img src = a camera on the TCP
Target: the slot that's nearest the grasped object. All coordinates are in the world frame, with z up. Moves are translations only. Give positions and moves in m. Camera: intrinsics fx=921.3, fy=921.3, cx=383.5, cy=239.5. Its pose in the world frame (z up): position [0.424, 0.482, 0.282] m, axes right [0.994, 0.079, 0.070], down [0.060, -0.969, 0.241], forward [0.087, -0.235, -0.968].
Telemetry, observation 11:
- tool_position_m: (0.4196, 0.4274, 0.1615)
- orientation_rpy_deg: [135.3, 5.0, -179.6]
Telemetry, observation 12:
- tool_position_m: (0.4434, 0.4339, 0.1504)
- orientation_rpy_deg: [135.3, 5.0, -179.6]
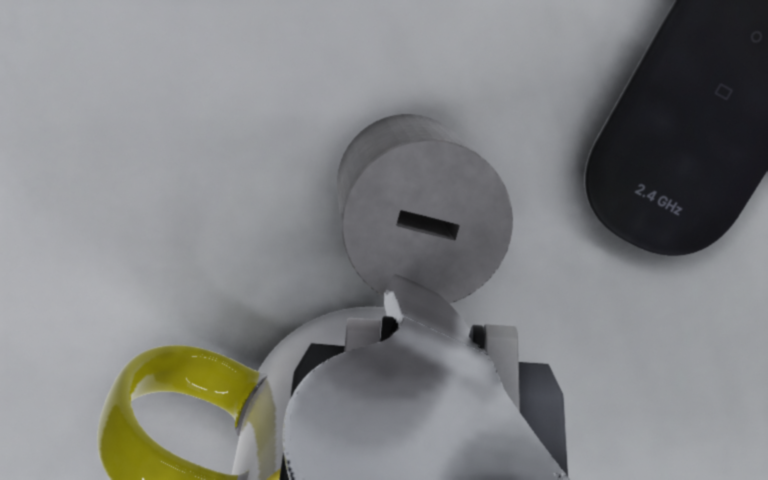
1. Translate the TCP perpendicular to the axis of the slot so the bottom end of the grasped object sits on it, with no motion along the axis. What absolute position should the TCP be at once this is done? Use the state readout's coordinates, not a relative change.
(0.4457, 0.4503, 0.1504)
